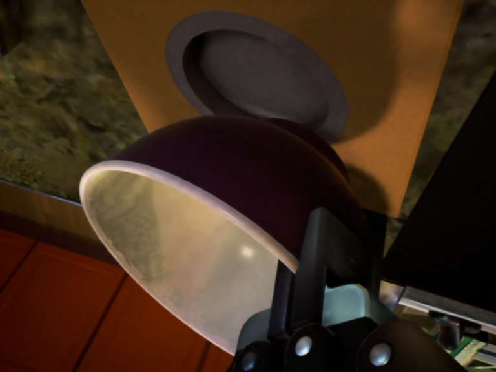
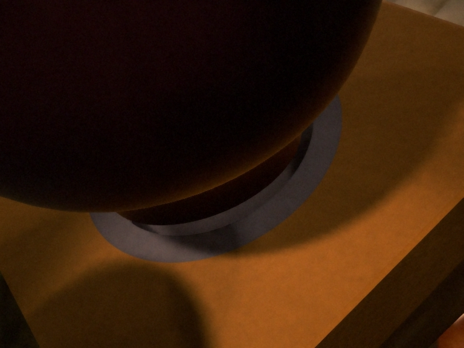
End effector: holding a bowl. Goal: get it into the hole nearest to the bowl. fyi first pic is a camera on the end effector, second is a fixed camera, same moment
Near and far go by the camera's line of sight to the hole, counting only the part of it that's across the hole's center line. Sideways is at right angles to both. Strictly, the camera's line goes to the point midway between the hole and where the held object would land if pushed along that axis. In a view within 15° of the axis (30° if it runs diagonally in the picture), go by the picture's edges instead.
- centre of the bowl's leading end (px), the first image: (293, 167)
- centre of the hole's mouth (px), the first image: (253, 92)
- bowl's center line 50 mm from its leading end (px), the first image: (227, 256)
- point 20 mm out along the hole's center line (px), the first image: (234, 127)
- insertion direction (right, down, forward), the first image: [0.40, -0.82, 0.42]
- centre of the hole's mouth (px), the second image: (206, 141)
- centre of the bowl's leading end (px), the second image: (200, 151)
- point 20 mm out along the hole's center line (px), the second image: (179, 97)
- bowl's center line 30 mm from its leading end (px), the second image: (154, 43)
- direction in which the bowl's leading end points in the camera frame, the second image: [0.30, 0.75, 0.59]
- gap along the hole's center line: 25 mm
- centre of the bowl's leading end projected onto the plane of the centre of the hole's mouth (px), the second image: (235, 206)
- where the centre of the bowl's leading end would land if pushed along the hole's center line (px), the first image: (313, 122)
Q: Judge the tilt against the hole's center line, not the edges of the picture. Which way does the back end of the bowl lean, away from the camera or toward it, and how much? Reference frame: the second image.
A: Away from the camera, 10 degrees.
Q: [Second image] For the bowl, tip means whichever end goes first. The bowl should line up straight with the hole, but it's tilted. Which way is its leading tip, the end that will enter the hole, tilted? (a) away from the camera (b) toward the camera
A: b
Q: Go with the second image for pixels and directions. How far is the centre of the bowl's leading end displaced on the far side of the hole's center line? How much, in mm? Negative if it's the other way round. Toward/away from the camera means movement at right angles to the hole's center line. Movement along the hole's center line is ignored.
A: -30
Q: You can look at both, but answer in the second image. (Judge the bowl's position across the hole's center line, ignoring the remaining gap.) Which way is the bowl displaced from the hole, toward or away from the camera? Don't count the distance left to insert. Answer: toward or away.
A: toward
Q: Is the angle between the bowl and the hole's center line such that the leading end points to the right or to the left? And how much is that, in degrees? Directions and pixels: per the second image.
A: left, 8 degrees
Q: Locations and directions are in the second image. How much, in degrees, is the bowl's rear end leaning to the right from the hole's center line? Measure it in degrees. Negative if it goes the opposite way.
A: 8
